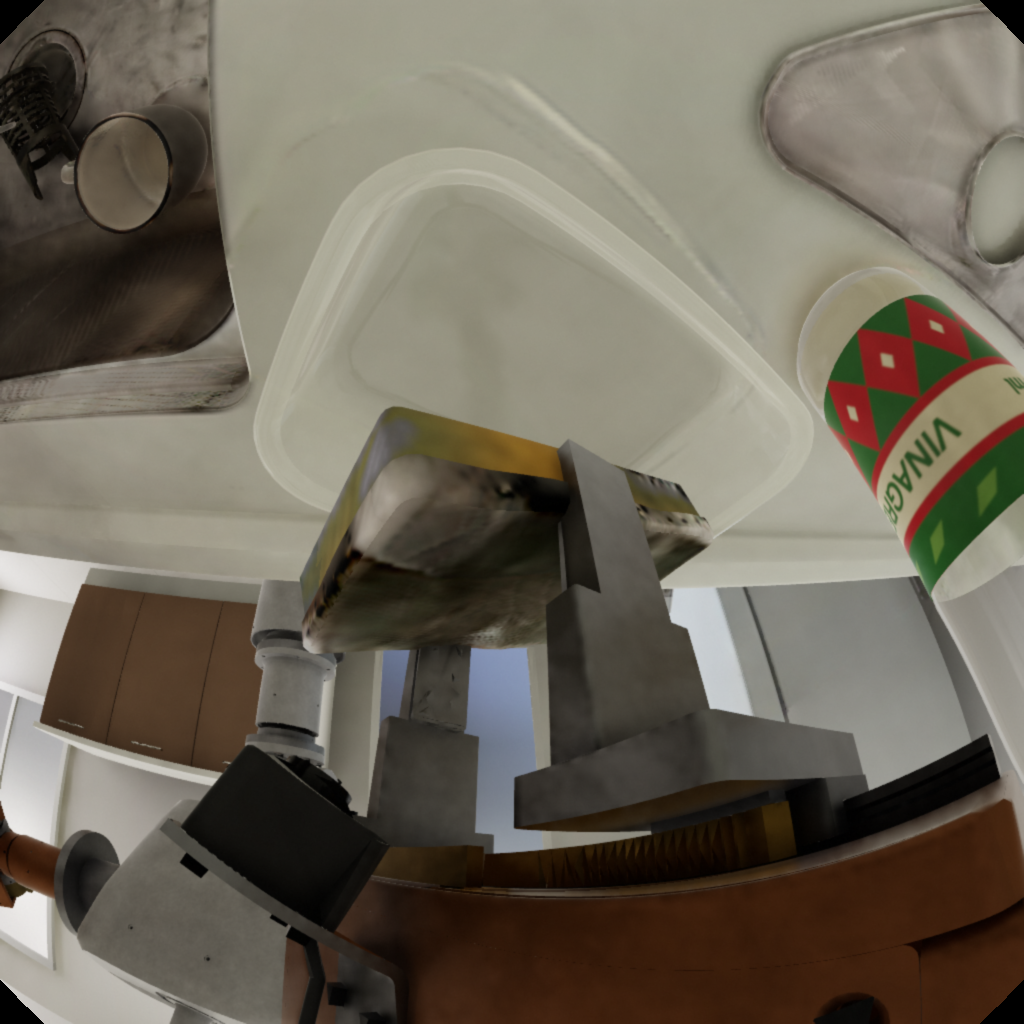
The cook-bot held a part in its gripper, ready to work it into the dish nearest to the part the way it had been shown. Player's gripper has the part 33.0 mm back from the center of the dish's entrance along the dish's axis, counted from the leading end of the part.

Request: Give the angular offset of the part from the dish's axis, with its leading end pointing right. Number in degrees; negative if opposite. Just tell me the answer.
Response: -13
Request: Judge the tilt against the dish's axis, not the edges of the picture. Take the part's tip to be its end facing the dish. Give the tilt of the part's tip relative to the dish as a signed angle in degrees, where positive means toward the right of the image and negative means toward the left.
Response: -13°
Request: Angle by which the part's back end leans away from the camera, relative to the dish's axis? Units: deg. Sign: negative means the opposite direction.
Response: +7
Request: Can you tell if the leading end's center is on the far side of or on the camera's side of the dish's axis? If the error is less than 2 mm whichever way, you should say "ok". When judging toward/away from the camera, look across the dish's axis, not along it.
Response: Camera's side
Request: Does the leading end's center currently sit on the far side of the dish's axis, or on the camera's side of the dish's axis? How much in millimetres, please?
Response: 10.0 mm to the camera's side
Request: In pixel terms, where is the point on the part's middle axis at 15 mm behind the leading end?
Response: [516, 578]
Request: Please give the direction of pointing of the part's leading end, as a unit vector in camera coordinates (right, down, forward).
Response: [-0.29, -0.80, 0.52]
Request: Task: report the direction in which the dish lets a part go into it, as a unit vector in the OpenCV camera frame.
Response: [-0.06, -0.78, 0.62]
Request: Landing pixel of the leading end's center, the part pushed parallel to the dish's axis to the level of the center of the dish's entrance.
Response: [494, 441]
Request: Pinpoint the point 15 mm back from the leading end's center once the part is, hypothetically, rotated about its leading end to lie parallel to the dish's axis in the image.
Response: [502, 577]
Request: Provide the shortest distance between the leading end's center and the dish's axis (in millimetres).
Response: 21.7
